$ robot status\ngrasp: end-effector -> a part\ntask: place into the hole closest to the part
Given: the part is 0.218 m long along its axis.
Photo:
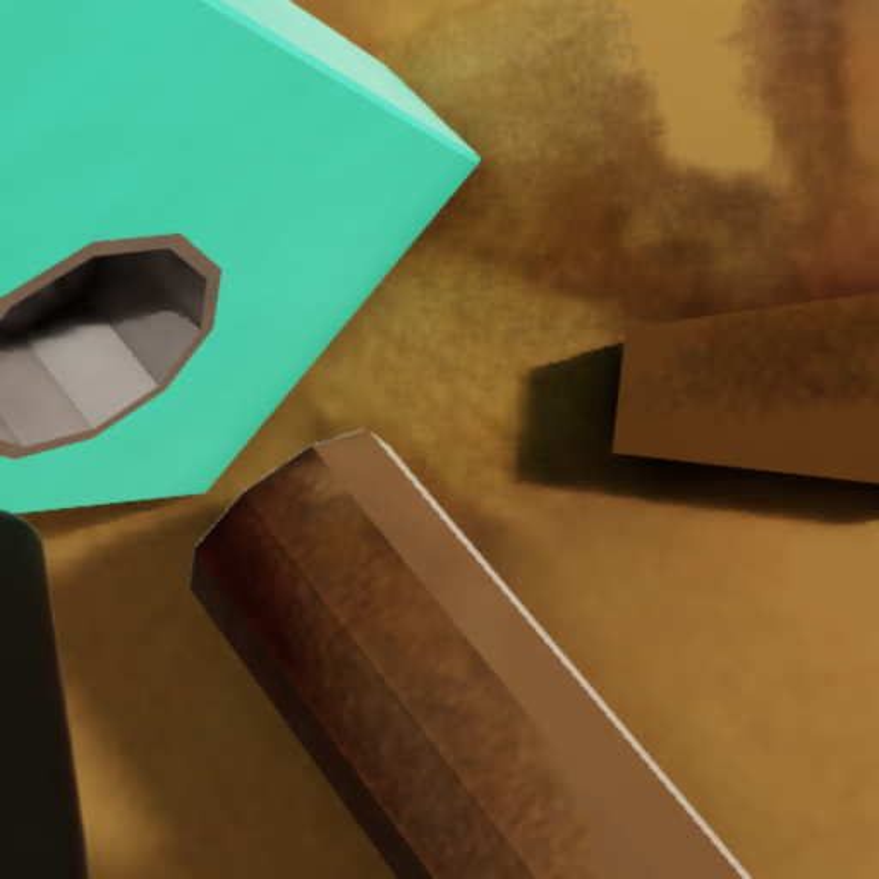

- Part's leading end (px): (289, 510)
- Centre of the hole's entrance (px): (93, 351)
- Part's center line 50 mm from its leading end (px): (505, 788)
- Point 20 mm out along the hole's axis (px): (177, 457)
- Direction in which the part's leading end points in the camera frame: [-0.62, -0.72, 0.30]
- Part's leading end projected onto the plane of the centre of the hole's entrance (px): (181, 378)
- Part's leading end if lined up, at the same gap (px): (213, 503)
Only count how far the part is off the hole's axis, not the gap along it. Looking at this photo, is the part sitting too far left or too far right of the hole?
It's sitting too far right.
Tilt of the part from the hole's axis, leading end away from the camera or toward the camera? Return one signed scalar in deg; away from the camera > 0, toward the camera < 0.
1
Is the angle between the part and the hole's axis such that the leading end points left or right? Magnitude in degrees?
Right, 1 deg
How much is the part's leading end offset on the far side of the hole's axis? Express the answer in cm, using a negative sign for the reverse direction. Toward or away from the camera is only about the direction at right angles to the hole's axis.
2.1
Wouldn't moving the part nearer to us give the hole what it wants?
Yes
